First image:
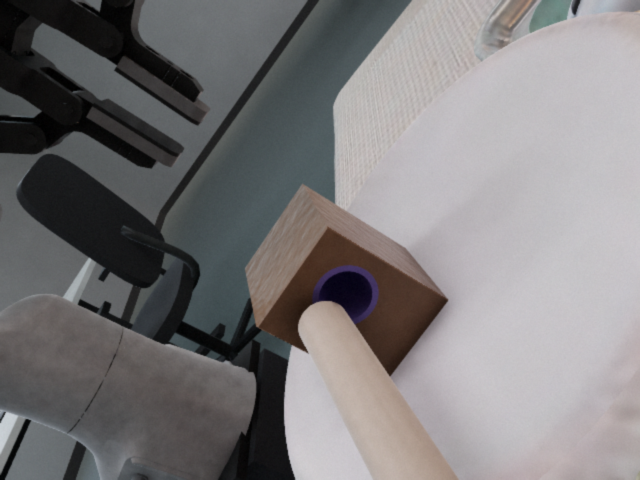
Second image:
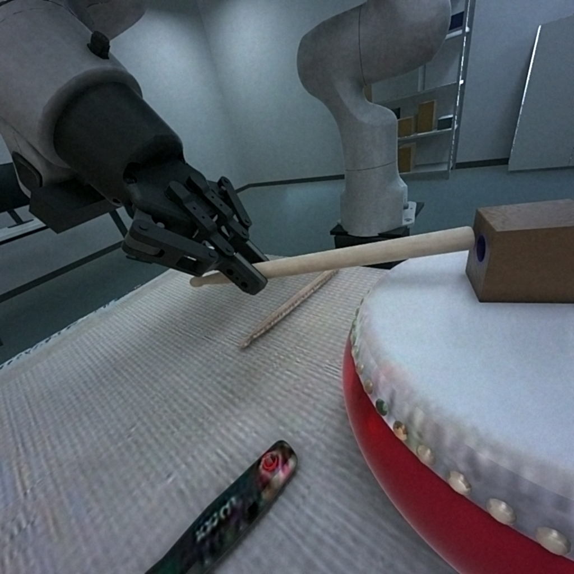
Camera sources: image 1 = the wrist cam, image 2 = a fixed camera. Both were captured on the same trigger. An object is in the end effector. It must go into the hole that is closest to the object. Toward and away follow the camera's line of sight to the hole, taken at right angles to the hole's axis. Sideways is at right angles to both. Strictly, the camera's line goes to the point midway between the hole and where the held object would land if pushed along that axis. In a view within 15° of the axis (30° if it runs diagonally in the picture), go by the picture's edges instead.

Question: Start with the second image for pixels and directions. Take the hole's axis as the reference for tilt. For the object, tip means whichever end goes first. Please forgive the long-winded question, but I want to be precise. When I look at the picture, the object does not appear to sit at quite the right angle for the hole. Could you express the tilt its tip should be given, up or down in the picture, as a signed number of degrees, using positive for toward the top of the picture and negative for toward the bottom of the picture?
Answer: -6°
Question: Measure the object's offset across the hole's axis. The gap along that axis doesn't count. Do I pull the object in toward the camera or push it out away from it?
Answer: Pull it in toward the camera, 7 mm.
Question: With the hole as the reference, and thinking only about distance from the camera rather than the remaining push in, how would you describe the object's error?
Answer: Further from the camera than the target
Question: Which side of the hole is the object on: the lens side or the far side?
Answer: the far side
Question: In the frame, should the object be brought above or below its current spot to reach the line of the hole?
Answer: Below
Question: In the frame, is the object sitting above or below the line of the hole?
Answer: Above
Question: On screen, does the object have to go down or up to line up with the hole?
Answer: Down
